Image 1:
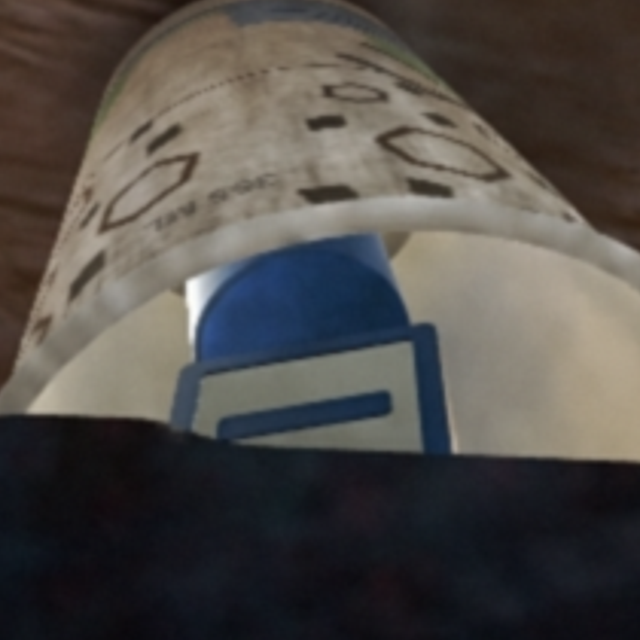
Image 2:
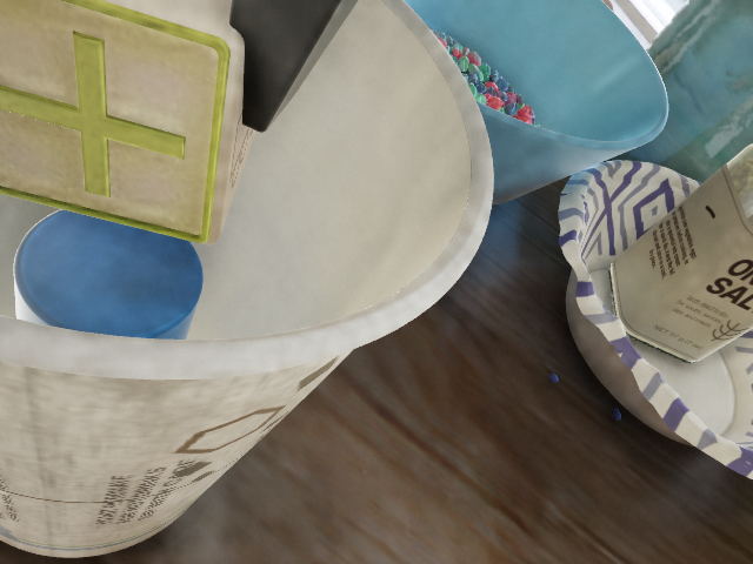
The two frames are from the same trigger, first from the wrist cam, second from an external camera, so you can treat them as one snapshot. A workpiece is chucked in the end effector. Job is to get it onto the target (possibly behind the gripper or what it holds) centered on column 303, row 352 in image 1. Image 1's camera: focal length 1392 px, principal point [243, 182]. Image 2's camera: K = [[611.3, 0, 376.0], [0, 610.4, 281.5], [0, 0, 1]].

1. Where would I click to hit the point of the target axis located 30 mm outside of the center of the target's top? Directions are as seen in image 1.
[334, 492]

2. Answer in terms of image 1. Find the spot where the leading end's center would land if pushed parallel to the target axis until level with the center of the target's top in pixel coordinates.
[304, 339]

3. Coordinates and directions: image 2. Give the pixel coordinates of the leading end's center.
[138, 150]

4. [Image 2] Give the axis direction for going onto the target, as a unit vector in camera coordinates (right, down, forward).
[-0.39, 0.58, 0.71]

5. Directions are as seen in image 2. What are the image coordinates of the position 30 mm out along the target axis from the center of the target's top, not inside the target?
[134, 129]

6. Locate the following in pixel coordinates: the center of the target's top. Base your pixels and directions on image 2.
[114, 264]

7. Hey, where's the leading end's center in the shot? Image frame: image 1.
[329, 452]

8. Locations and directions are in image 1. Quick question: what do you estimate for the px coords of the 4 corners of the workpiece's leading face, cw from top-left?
[178, 360], [435, 319], [471, 537], [234, 571]

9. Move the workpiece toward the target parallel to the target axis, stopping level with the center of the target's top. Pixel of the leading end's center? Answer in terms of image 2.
[121, 257]

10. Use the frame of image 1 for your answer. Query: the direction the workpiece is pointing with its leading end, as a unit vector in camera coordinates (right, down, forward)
[0.02, -0.44, 0.90]

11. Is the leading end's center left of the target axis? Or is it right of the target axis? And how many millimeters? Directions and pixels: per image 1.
0.5 mm right

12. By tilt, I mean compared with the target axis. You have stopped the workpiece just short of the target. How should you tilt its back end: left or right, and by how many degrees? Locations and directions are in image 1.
Right, 6°

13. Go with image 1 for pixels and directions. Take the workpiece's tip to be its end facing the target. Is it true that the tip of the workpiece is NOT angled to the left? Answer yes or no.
yes

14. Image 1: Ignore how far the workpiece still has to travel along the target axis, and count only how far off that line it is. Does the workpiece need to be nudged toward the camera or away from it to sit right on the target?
Away from it

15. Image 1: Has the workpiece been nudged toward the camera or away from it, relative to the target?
Toward it

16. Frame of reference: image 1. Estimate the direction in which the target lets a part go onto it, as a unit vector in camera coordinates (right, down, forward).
[-0.08, -0.42, 0.90]

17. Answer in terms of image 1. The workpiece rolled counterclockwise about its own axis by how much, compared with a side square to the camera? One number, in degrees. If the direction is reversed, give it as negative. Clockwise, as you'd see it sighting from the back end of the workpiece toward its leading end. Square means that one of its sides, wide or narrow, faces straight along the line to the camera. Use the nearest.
7

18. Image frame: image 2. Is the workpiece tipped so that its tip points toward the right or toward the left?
Its tip points toward the right.

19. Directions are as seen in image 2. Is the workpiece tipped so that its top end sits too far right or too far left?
left
